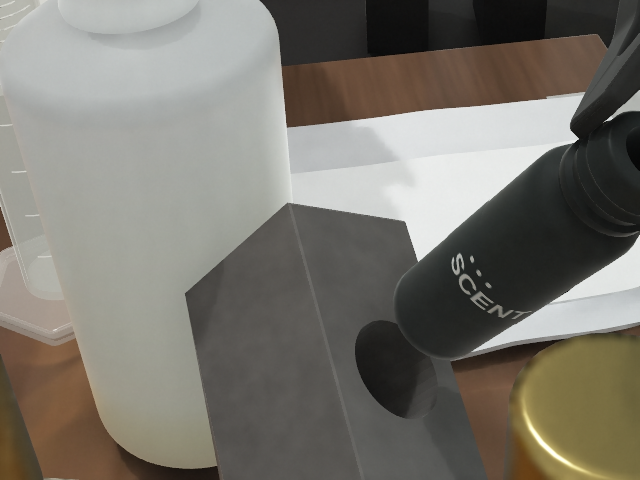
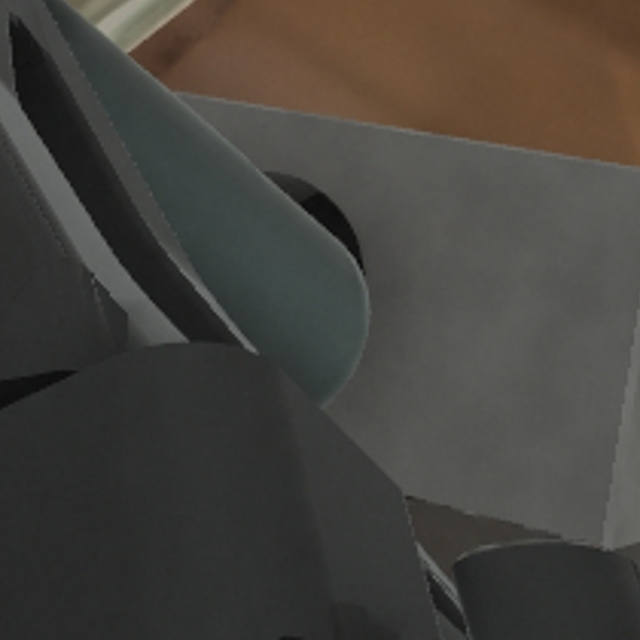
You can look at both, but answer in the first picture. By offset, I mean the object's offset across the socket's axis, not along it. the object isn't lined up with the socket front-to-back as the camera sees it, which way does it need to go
forward, toward the camera
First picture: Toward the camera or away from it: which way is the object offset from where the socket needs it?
Away
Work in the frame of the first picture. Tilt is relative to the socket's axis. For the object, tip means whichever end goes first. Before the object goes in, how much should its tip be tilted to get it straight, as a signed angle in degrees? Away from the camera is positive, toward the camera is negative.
-19°
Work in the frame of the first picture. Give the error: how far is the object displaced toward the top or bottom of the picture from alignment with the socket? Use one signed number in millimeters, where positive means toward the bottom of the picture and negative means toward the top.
-6 mm
